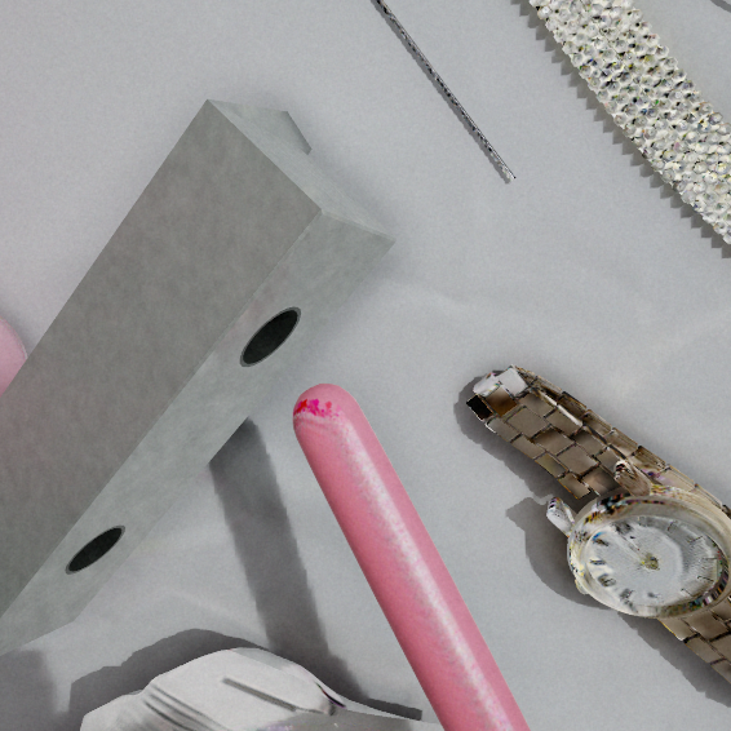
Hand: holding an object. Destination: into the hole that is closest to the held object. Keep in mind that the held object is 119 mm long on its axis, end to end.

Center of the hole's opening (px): (270, 337)
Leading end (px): (309, 387)
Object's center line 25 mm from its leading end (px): (376, 513)
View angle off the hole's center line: 68°
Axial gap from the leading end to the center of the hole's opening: 13.1 mm
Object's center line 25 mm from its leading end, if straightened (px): (404, 492)
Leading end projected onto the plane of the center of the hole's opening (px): (264, 338)

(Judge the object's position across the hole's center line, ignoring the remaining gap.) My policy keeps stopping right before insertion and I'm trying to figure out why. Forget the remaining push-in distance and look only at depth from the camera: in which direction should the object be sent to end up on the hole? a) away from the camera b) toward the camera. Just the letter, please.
a

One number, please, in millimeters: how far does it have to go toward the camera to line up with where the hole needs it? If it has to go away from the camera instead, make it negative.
-1.7 mm

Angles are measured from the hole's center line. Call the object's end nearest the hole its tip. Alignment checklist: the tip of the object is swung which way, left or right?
right

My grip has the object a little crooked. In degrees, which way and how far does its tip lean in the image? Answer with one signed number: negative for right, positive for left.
-14°

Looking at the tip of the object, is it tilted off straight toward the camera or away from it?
Toward

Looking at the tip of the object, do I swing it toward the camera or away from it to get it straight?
Away
